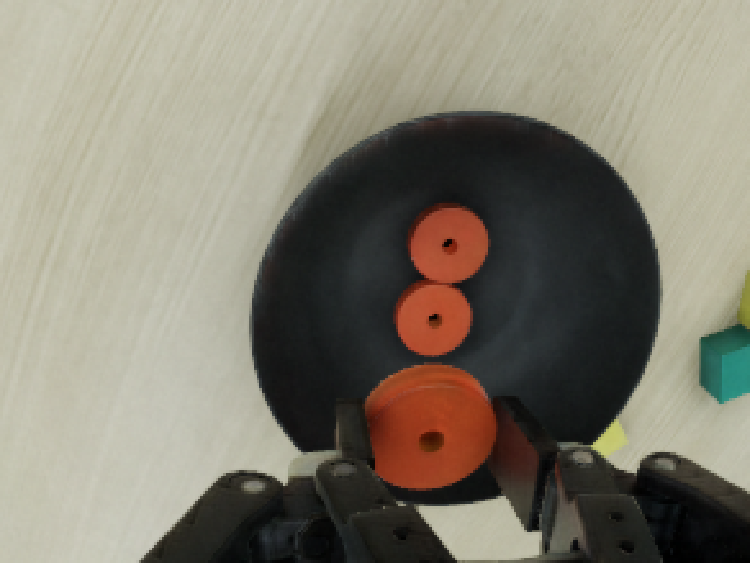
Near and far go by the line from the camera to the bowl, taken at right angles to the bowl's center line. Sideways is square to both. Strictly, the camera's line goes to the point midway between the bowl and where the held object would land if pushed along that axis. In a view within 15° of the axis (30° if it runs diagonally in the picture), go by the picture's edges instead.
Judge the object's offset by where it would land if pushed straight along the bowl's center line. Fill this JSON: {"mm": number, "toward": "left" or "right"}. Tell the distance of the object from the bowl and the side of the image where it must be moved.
{"mm": 25.6, "toward": "right"}

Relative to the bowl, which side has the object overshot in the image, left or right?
Left

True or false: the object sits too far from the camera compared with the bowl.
False

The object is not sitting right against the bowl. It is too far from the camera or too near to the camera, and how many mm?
Too near to the camera, by 19.7 mm.

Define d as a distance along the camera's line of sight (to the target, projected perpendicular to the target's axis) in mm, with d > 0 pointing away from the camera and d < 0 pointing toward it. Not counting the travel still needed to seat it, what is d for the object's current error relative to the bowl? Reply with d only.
-19.7
